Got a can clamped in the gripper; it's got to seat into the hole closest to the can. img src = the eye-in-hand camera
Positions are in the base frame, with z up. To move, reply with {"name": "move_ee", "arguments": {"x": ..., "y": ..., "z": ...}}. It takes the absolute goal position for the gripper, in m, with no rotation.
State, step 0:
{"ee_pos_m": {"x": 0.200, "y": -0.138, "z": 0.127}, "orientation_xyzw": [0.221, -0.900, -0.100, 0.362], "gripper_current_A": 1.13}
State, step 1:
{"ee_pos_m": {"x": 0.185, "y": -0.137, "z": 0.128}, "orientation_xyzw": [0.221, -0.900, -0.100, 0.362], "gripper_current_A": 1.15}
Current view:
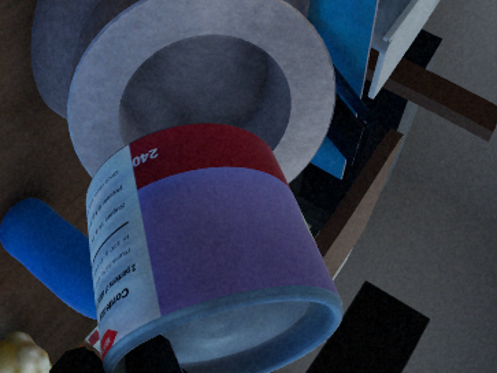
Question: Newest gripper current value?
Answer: 1.15 A
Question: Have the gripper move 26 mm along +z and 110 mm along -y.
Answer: {"name": "move_ee", "arguments": {"x": 0.185, "y": -0.247, "z": 0.154}}
